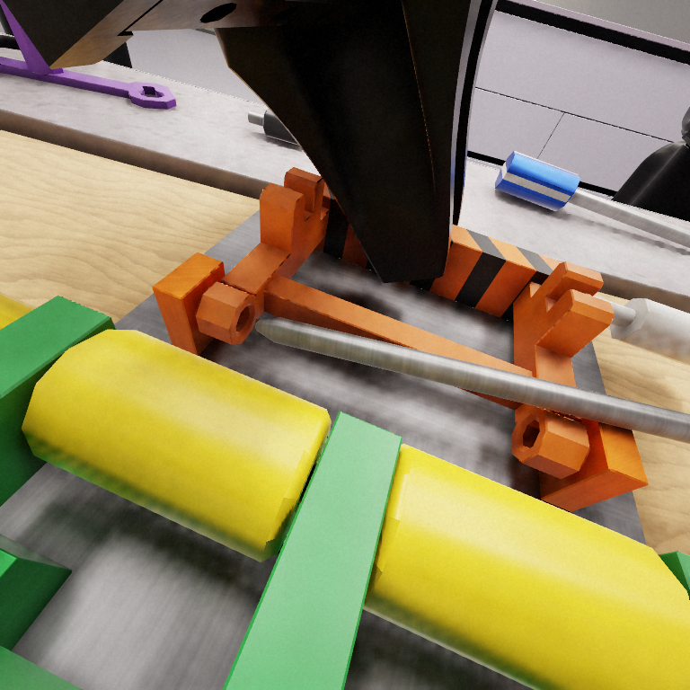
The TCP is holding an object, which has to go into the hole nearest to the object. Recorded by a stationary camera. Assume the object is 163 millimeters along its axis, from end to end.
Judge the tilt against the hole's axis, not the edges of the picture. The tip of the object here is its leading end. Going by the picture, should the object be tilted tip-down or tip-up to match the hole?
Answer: tip-up

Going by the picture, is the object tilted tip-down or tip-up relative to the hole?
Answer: tip-down

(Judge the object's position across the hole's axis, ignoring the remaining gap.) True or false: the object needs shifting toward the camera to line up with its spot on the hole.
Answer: False

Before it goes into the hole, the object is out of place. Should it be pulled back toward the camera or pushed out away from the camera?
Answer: Pushed out

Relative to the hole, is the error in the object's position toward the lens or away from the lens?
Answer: Toward the lens
